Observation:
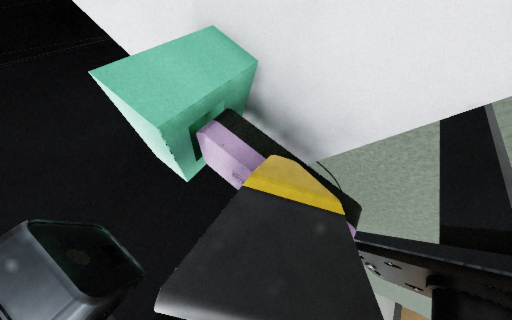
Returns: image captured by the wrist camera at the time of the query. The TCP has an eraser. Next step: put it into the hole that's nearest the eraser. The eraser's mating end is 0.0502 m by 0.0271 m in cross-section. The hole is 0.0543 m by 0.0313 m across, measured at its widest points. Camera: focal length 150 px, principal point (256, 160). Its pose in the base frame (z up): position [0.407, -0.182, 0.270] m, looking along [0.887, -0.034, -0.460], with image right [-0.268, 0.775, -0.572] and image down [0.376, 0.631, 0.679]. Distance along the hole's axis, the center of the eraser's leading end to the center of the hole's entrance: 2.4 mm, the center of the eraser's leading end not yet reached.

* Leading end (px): (212, 135)
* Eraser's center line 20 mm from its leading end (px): (231, 151)
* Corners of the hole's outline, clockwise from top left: (187, 126), (224, 99), (220, 140), (196, 161)
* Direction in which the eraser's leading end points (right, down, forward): [-0.78, -0.61, 0.14]
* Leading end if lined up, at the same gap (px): (210, 137)
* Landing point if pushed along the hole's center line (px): (209, 133)
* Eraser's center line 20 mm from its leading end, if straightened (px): (232, 152)

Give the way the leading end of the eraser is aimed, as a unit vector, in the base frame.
[0.10, -0.99, -0.03]

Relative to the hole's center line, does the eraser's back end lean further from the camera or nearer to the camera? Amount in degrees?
6° nearer

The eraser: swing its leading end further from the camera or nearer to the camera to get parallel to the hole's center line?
Nearer

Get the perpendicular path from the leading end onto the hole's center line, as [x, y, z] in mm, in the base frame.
[0.6, 0.0, 1.5]

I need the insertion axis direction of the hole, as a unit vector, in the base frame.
[0.00, -1.00, 0.00]

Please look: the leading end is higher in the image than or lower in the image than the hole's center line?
Higher

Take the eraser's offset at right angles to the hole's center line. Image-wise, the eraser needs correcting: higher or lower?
Lower

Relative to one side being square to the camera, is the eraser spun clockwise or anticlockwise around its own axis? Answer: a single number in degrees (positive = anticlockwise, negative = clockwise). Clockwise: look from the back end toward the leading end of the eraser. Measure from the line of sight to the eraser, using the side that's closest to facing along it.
-24
